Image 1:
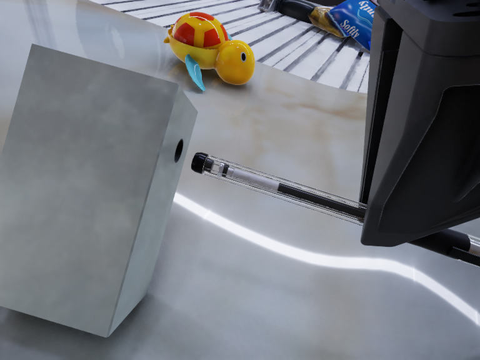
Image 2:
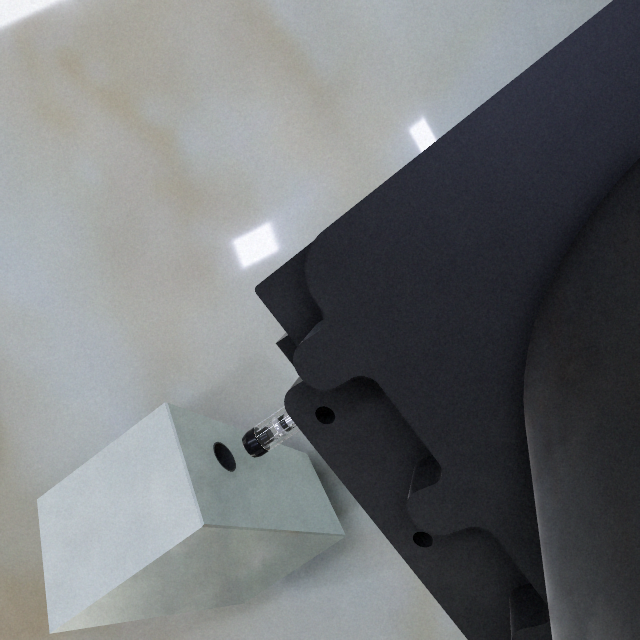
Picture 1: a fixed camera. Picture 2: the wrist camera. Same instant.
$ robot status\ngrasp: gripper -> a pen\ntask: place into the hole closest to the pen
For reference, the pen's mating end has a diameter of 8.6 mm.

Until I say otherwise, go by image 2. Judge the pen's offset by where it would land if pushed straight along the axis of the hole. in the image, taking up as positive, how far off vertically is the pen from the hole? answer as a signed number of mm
-2 mm

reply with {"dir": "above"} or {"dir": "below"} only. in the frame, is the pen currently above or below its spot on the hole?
{"dir": "below"}

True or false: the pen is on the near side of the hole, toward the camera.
False

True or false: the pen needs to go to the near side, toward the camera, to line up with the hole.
True

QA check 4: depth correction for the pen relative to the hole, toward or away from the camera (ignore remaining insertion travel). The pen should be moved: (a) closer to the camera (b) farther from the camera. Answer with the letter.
a
